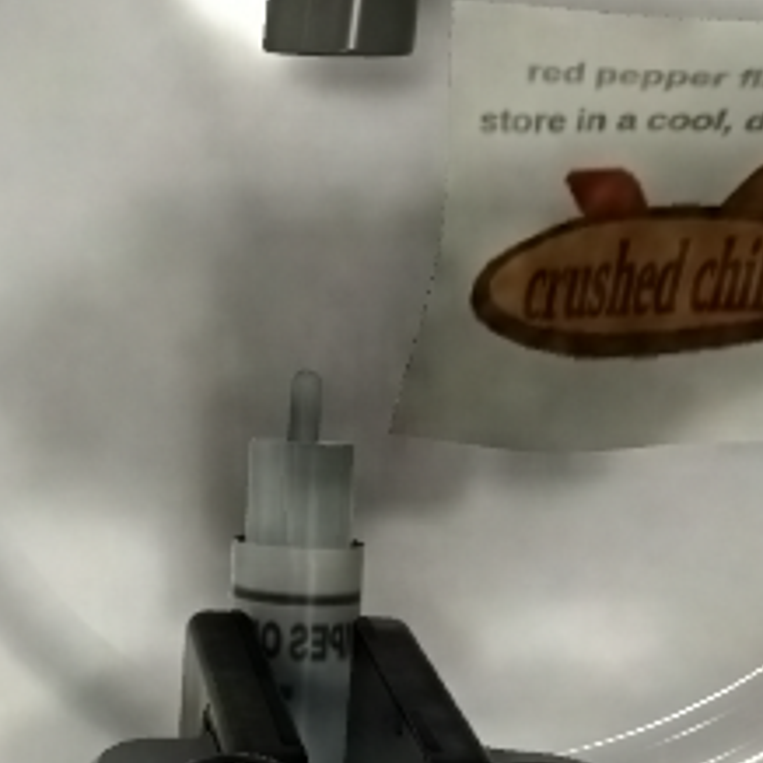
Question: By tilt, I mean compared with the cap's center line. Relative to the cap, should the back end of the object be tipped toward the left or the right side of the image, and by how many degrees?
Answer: Toward the left side, 2 degrees
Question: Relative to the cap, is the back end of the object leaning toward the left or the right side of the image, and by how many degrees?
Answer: Toward the right side, 2 degrees
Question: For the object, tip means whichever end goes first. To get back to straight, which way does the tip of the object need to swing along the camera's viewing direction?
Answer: Toward the camera
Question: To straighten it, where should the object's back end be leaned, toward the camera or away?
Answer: It should be leaned away from the camera.
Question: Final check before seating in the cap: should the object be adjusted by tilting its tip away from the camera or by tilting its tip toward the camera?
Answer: It should be adjusted by tilting its tip 13° toward the camera.
